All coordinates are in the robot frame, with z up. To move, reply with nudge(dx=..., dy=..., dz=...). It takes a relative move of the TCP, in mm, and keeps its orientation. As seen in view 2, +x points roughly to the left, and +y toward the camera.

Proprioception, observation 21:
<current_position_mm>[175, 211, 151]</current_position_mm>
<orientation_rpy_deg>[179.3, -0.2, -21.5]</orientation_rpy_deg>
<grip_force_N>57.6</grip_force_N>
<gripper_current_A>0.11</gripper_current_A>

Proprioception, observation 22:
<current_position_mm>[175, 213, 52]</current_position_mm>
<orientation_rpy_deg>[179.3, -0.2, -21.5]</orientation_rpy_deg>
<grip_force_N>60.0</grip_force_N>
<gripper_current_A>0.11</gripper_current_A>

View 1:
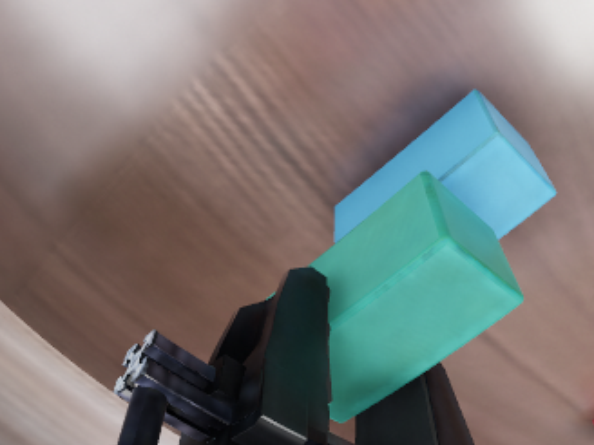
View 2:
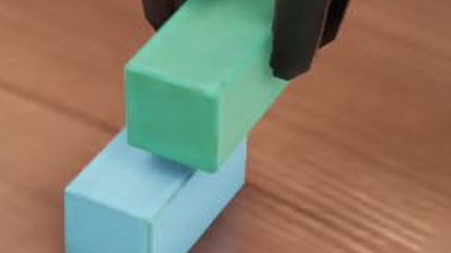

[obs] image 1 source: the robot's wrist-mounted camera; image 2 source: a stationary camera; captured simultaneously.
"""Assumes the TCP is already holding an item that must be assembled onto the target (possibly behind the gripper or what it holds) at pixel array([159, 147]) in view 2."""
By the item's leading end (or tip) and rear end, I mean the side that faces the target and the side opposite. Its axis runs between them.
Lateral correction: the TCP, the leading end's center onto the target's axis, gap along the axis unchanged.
nudge(dx=16, dy=13, dz=0)
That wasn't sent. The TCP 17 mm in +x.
nudge(dx=17, dy=0, dz=0)
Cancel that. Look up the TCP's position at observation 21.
[175, 211, 151]
